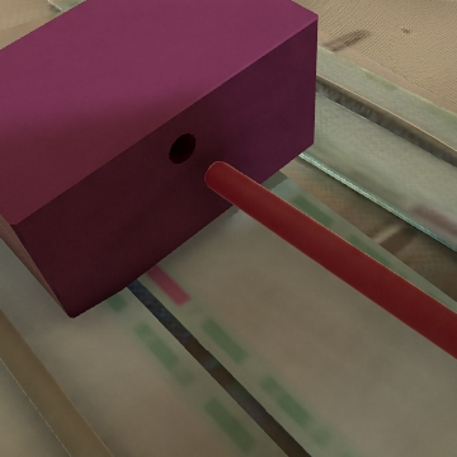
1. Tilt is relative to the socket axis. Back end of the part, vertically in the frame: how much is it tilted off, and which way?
4°, up
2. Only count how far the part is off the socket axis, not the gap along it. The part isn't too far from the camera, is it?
Yes, it is.
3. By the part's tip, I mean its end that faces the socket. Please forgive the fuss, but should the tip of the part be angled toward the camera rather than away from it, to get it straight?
No
